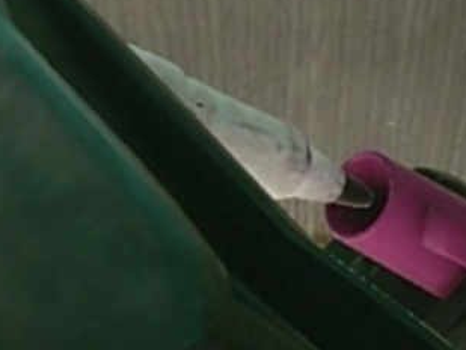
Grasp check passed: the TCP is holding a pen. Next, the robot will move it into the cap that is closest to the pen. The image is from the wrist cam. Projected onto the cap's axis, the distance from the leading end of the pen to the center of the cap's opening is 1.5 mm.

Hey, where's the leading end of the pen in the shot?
(369, 199)
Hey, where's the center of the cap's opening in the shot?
(358, 194)
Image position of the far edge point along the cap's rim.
(334, 181)
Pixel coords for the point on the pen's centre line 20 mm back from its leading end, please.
(257, 152)
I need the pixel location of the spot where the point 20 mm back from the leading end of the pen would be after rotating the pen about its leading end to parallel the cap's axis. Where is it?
(247, 129)
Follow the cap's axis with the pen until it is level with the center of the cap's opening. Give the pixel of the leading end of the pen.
(377, 204)
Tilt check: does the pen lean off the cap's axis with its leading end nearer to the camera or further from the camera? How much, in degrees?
Further, 8°
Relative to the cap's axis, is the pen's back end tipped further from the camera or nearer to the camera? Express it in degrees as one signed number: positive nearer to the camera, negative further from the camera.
8
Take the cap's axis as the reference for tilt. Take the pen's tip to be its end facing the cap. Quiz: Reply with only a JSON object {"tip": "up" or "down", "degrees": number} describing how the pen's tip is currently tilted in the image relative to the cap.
{"tip": "up", "degrees": 5}
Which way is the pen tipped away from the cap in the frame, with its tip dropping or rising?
rising
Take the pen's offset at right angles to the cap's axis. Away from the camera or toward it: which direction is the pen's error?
Toward the camera.
